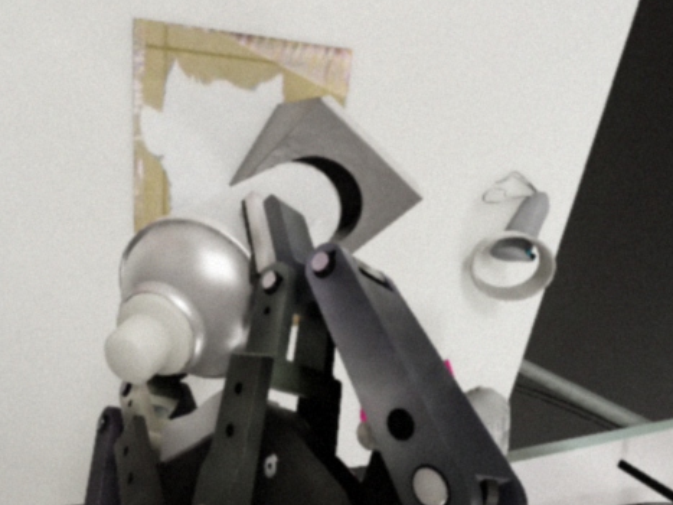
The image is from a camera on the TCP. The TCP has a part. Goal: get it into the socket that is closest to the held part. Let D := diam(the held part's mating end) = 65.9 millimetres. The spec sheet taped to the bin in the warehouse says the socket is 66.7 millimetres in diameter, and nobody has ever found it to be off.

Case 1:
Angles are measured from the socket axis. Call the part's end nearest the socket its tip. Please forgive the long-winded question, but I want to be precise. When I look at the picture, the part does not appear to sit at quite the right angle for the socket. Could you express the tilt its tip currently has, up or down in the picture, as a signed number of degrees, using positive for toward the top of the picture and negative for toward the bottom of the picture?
-4°

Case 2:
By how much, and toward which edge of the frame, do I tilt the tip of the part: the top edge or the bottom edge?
4° toward the top edge

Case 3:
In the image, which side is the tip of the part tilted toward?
Right

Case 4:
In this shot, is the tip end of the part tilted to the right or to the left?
It's tilted to the right.

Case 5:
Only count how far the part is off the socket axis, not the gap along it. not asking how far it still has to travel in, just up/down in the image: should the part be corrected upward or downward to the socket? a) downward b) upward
b

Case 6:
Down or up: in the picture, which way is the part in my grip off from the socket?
down
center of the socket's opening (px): (312, 203)
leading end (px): (293, 208)
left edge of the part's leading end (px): (249, 203)
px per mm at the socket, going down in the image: 1.4
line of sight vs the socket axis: 20°
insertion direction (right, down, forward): [0.33, -0.33, 0.88]
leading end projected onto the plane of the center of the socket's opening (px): (294, 206)
